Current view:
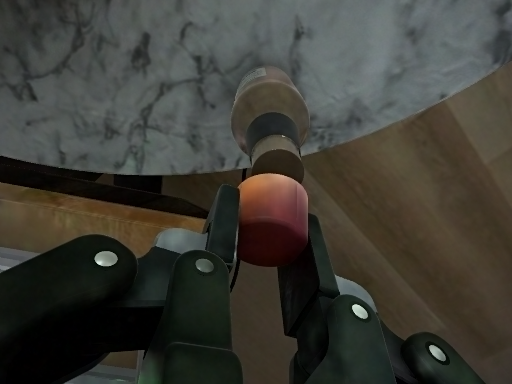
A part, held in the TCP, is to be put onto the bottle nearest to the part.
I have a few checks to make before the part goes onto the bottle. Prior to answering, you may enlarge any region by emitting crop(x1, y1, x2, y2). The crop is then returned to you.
crop(190, 120, 340, 270)
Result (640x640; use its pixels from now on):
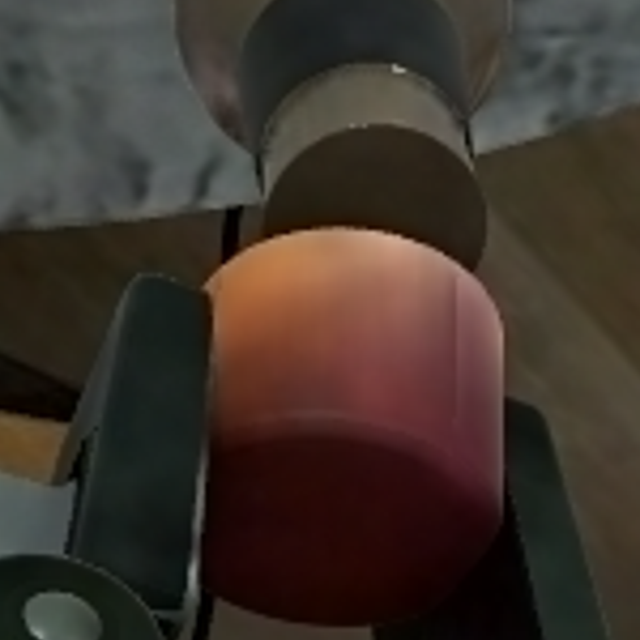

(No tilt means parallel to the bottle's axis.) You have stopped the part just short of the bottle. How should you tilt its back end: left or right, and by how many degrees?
Right, 8°

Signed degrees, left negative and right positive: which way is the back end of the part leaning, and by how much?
-8°

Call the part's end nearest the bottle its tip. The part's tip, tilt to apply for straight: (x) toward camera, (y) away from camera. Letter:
y

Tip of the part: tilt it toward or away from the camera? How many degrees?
Away, 19°
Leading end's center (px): (344, 341)
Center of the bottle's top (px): (375, 231)
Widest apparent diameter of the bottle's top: 226 px
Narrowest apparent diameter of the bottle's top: 206 px
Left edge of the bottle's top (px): (261, 245)
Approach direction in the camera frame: [0.00, -0.44, 0.90]
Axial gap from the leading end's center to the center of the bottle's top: 2.2 cm
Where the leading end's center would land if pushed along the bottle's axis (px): (335, 231)
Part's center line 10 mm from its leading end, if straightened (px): (350, 404)
